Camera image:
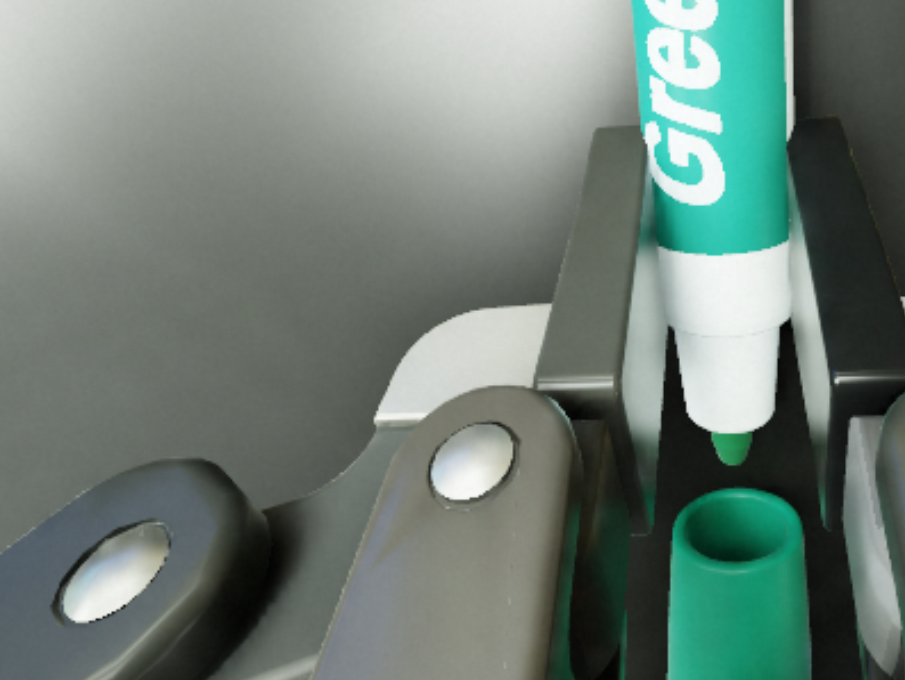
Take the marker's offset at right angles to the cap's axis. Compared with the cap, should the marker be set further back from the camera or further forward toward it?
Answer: Further forward
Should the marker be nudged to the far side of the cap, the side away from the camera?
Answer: No
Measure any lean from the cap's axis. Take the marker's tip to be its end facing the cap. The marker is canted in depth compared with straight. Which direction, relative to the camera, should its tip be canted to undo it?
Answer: Toward the camera
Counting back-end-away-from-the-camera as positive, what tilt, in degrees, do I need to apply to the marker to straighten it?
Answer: 5 degrees
